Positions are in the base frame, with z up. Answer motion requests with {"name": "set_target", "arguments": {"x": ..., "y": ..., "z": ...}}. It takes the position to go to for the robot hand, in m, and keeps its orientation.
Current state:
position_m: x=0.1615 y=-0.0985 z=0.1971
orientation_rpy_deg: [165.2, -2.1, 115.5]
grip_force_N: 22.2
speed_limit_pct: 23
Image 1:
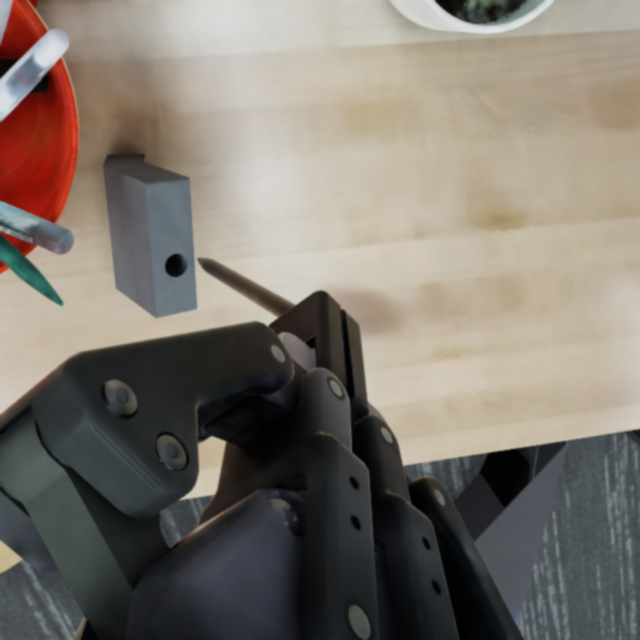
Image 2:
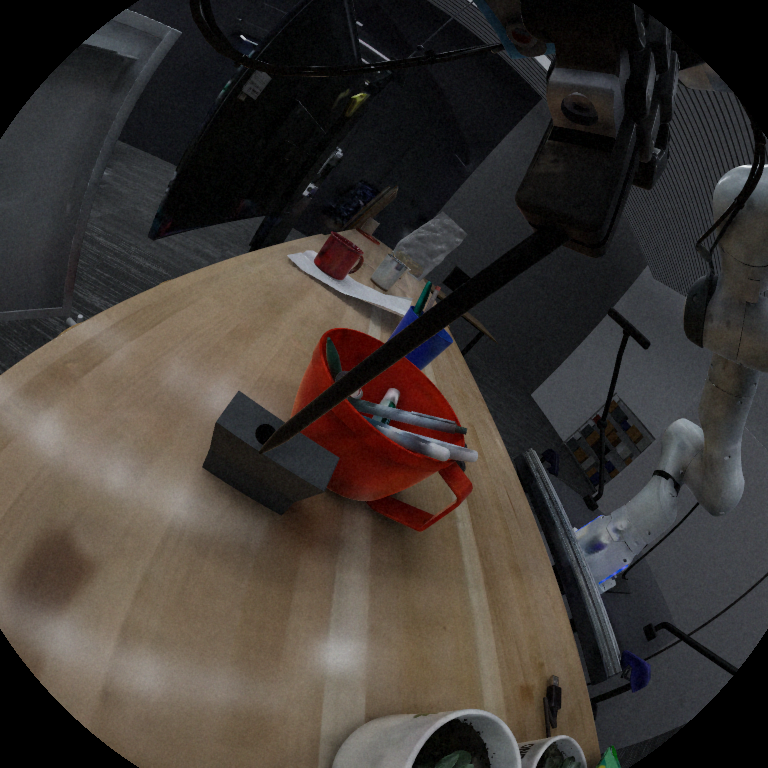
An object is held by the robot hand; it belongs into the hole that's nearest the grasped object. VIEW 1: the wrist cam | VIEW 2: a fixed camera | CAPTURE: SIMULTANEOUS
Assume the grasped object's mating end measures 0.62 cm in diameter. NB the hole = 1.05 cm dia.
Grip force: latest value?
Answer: 22.2 N
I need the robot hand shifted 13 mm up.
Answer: {"name": "set_target", "arguments": {"x": 0.1615, "y": -0.0985, "z": 0.2101}}
